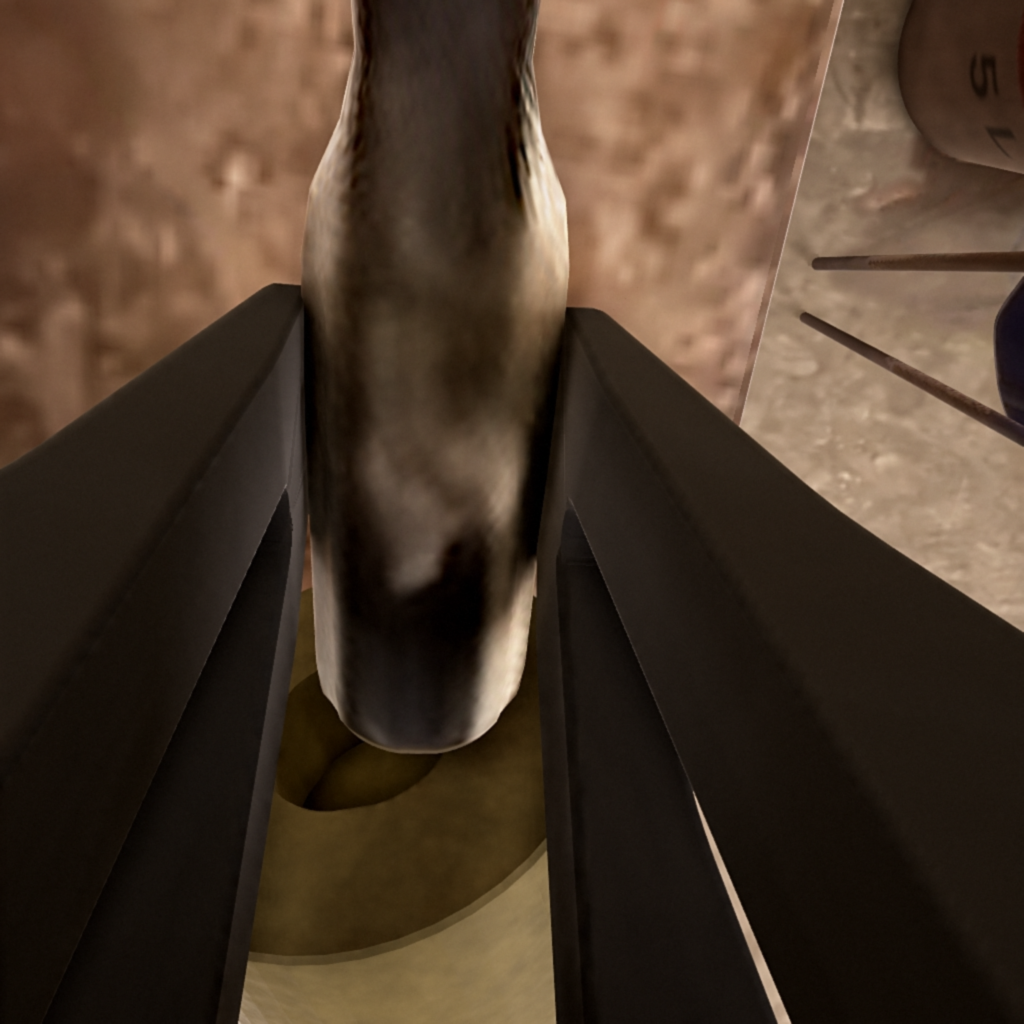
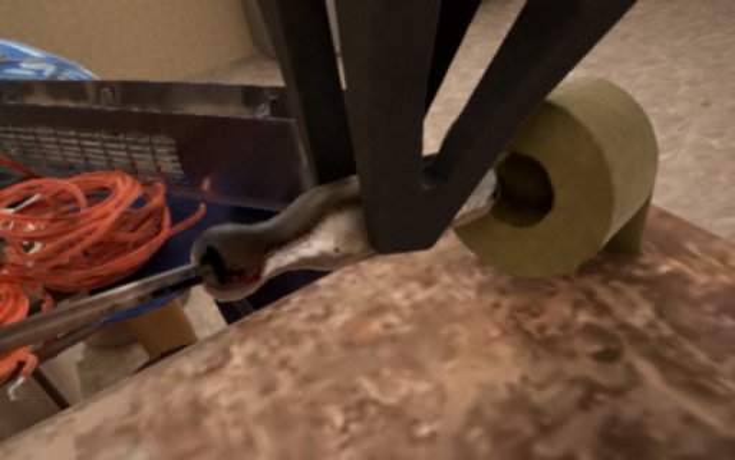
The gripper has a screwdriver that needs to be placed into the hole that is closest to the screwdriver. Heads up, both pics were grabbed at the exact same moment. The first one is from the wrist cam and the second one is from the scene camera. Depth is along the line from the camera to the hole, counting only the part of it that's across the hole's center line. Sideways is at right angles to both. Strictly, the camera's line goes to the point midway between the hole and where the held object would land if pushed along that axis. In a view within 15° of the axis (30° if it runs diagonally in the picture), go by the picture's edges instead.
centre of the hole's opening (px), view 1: [360, 724]
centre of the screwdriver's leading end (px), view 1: [420, 701]
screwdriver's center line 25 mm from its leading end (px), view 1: [426, 468]
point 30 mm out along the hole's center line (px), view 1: [259, 473]
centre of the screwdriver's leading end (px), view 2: [480, 178]
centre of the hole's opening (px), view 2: [514, 190]
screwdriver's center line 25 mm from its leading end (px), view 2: [398, 206]
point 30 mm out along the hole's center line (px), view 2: [444, 234]
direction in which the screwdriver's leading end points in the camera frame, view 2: [0.82, -0.29, 0.49]
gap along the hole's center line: 4.7 mm
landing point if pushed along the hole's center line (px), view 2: [489, 172]
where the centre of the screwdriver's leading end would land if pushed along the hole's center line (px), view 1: [431, 735]
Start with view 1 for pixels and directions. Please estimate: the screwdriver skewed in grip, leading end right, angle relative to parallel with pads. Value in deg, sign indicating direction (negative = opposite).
2
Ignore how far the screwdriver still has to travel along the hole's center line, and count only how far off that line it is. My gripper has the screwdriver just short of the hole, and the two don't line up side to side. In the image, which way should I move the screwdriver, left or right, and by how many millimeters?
Left, 5.9 mm
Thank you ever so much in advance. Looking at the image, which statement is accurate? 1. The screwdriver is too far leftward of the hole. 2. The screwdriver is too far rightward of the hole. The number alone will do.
2
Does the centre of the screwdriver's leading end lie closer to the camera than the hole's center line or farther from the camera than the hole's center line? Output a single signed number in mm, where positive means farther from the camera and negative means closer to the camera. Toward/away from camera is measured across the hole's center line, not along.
-4.7
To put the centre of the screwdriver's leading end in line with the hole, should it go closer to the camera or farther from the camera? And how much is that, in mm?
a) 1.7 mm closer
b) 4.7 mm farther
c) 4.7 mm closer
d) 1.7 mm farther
b
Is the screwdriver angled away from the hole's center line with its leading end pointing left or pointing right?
left
